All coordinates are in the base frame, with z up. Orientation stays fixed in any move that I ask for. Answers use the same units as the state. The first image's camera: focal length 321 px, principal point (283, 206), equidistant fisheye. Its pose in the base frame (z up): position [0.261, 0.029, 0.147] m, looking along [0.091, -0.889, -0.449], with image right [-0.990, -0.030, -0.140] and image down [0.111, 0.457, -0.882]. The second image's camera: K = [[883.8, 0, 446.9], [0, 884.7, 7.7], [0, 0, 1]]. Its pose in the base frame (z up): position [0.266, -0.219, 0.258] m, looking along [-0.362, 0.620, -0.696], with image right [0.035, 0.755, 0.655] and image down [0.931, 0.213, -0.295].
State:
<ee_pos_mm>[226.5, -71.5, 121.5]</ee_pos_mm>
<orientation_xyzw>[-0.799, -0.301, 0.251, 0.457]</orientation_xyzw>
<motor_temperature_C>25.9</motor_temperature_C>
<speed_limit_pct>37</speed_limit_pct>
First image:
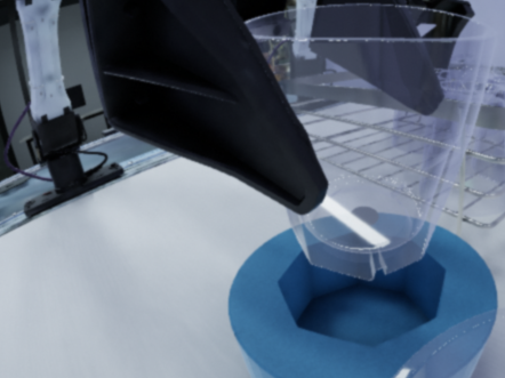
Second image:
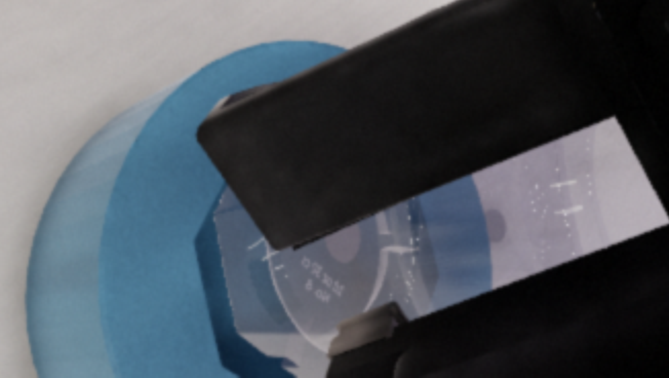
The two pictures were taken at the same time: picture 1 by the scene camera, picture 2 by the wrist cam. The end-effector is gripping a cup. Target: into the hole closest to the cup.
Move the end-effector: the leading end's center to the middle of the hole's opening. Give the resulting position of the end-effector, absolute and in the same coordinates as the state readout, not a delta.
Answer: [228.9, -55.6, 102.3]
